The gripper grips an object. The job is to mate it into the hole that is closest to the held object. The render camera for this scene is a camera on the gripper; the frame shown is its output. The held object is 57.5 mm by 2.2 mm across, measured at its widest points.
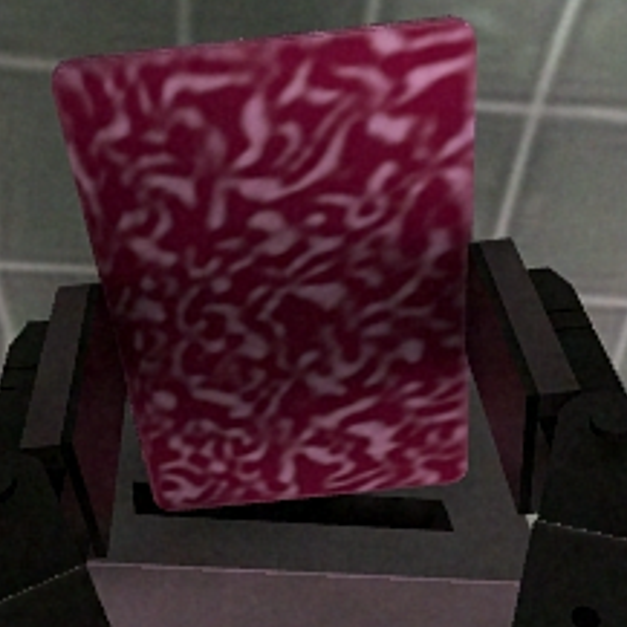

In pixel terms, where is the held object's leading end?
x=308, y=496

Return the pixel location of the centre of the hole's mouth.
x=294, y=506

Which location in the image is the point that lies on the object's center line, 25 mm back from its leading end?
x=297, y=395

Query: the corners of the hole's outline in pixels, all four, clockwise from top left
x=133, y=481, x=445, y=499, x=454, y=531, x=130, y=514

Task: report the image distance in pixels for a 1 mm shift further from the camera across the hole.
3.9

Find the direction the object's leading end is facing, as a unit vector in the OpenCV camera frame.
[0.10, 0.81, 0.57]

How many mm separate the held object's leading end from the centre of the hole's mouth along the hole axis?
10.3 mm

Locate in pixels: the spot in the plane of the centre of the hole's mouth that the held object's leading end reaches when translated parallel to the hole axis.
x=298, y=533

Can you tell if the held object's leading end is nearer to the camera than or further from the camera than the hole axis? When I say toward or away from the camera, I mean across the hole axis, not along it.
Nearer

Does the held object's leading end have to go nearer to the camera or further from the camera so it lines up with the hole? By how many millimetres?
6.1 mm further

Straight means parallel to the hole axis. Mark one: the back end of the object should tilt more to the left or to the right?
right

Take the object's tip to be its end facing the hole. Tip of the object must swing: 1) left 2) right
1

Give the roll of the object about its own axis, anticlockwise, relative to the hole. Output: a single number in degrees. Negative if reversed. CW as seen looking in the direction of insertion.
-2

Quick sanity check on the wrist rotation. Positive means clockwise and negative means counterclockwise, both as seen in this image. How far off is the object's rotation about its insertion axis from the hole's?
2°
